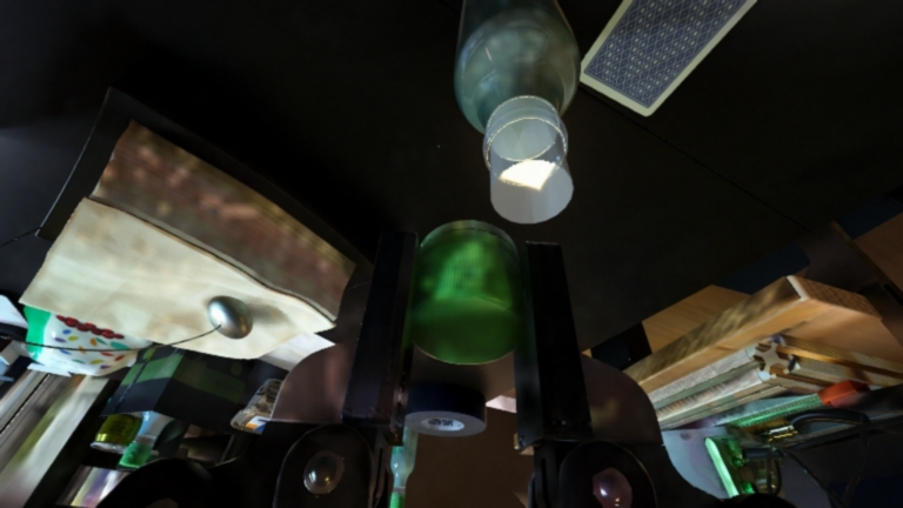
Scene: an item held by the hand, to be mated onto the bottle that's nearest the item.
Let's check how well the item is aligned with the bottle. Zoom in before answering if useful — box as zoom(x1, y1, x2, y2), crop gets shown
zoom(350, 100, 700, 450)
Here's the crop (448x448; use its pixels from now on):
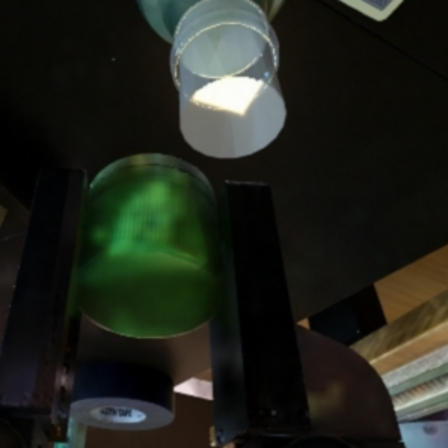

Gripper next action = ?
Tilt the item's rear end 8 degrees away from the camera, pivoting on its leading end. Move the item 16.8 mm right and 7.1 mm towards the camera. Then push it straight on.
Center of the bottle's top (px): (232, 121)
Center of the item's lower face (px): (150, 204)
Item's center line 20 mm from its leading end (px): (148, 286)
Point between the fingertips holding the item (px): (151, 206)
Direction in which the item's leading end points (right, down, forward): [0.05, -0.66, 0.75]
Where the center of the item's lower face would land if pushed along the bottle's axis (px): (152, 152)
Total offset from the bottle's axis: 18.2 mm
